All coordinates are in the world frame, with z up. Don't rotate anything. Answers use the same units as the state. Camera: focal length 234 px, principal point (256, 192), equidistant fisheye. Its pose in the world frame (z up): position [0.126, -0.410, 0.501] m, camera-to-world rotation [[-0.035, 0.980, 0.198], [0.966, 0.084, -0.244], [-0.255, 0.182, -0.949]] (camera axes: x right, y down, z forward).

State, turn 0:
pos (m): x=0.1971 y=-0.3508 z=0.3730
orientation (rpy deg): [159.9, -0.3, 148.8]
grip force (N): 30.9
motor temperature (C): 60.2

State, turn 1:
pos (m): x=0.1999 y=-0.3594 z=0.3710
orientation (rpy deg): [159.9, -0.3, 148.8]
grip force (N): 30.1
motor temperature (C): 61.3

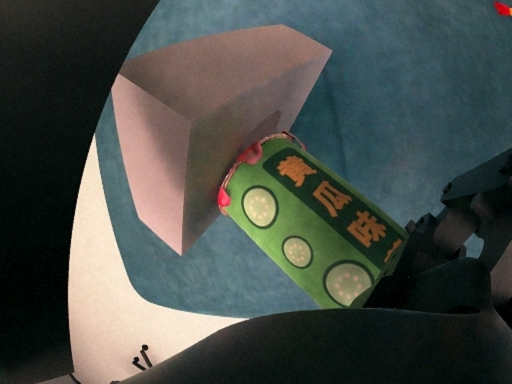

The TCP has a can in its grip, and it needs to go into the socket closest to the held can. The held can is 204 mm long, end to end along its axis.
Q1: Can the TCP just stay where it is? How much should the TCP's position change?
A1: x=0.0000 y=0.0000 z=0.0000
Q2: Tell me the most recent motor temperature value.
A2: 61.3 C
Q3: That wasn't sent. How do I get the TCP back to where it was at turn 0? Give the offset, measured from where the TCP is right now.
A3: x=-0.0028 y=0.0086 z=0.0020
